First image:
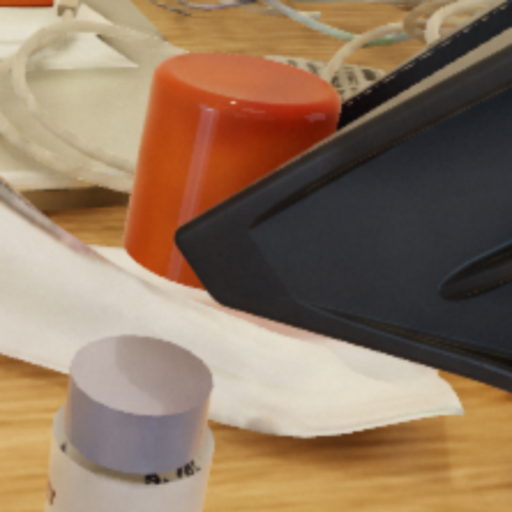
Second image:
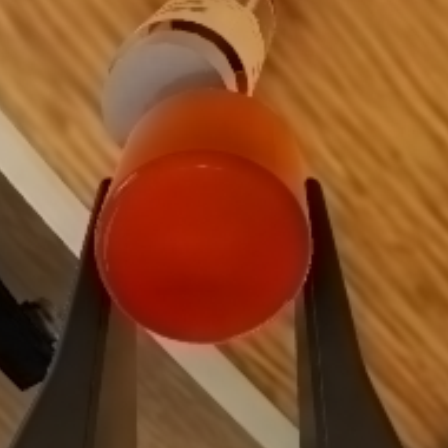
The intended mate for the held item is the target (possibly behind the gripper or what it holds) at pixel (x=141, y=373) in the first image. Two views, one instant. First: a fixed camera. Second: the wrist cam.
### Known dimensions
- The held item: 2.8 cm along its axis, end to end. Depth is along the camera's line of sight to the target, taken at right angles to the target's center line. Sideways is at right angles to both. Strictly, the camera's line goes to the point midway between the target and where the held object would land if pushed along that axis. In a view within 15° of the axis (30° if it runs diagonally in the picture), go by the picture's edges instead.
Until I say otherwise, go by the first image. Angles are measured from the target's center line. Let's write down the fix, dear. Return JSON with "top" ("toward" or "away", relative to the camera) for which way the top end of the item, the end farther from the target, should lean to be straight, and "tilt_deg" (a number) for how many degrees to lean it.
{"top": "toward", "tilt_deg": 5}
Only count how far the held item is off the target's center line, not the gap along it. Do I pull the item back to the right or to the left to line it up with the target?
left
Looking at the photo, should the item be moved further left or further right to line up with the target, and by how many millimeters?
Further left, 7.4 mm
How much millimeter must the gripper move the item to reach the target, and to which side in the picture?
7.4 mm to the left
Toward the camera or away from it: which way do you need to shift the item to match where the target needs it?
Toward
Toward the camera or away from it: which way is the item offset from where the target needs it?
Away
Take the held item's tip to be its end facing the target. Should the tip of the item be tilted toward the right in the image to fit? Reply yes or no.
yes
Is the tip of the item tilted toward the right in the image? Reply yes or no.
no
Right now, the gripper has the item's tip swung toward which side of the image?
Left
